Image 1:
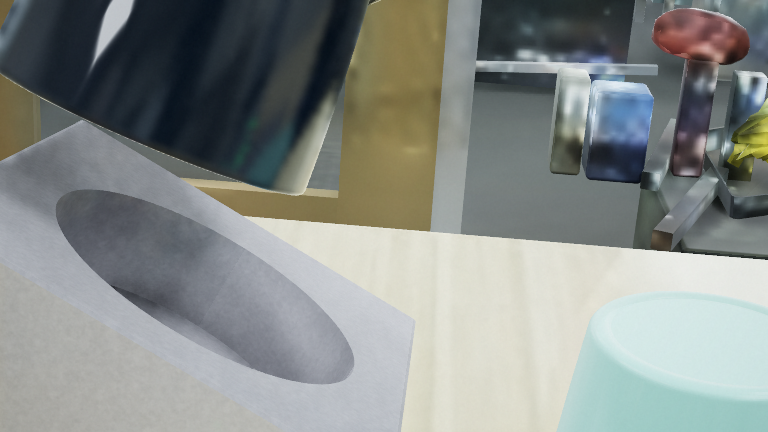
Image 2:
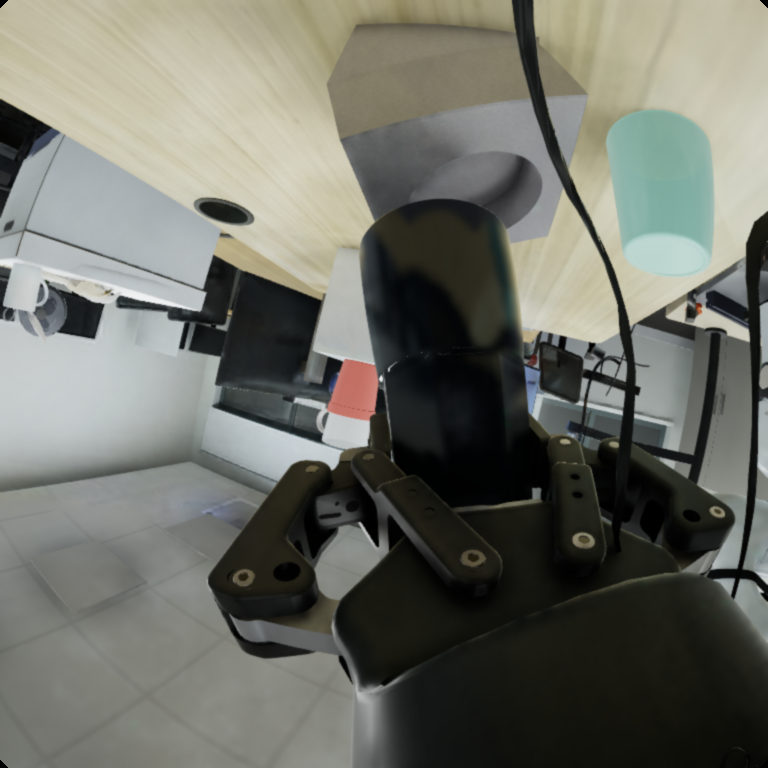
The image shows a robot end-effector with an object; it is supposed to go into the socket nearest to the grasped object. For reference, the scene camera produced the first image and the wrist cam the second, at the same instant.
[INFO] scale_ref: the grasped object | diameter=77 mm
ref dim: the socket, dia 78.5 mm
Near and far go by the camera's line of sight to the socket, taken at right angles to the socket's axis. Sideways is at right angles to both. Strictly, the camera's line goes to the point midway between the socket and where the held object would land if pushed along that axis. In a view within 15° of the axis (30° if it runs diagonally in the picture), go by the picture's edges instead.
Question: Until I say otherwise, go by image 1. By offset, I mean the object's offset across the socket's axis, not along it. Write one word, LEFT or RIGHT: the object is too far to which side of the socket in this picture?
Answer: LEFT
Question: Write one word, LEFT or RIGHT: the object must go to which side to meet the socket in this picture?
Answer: RIGHT
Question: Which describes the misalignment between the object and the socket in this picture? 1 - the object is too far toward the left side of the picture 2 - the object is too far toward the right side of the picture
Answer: 1
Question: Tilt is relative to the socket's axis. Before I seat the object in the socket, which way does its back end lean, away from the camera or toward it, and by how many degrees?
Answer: Away from the camera, by 8 degrees.
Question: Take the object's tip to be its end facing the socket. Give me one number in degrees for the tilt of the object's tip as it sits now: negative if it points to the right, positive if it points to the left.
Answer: -7°
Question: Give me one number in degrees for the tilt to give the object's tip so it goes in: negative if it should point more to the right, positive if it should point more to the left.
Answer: +7°
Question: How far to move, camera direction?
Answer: 2.3 mm toward the camera.
